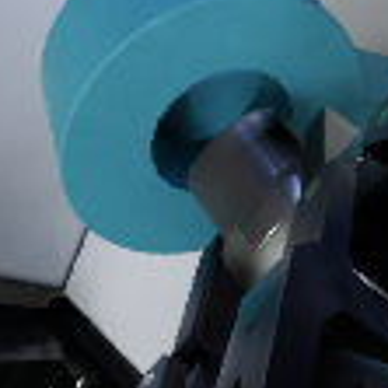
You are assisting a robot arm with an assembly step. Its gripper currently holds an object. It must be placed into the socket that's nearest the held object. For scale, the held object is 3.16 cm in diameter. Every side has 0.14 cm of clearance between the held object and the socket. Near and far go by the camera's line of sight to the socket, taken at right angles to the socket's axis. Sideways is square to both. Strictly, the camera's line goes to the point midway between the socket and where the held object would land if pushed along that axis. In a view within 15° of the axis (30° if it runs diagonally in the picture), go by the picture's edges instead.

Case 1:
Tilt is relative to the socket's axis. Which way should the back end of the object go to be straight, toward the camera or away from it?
Toward the camera, by 22.3°.

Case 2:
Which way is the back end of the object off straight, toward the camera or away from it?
Away from the camera, by 22.3°.

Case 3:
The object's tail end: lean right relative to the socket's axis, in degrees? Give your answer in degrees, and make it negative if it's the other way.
9.8

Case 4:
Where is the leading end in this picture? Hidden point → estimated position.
(232, 148)

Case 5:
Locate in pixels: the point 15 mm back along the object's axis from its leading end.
(274, 199)

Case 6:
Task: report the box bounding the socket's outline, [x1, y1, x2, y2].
[151, 69, 292, 192]

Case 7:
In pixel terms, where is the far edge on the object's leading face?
(239, 168)

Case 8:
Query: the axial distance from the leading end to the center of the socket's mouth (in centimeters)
0.52

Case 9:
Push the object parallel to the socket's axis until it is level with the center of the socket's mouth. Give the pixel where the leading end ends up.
(224, 133)
